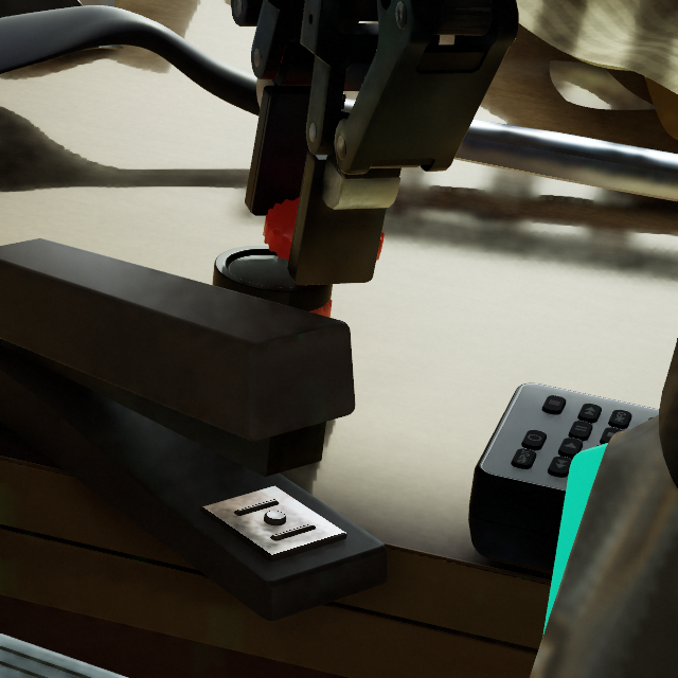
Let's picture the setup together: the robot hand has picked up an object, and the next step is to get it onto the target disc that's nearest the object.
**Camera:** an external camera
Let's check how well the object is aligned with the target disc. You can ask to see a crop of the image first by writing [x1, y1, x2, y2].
[130, 50, 490, 410]
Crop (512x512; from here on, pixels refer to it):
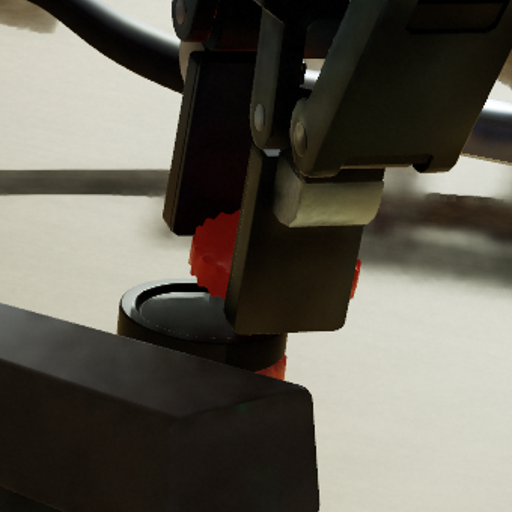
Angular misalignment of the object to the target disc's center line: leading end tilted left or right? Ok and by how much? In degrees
Left, 3°
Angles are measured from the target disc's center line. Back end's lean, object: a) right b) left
a
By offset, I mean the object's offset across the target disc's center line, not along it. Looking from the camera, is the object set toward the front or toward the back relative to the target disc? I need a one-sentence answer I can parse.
It is set toward the back.
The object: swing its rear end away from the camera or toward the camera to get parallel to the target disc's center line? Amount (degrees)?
Away, 6°
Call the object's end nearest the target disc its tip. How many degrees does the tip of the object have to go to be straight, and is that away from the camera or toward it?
6°, toward the camera
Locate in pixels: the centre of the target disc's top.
(204, 309)
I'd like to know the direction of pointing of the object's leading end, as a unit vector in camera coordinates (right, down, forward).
[-0.15, 0.85, 0.50]
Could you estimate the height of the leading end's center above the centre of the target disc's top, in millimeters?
5.7 mm
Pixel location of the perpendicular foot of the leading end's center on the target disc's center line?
(207, 281)
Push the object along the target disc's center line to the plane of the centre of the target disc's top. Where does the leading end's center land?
(268, 306)
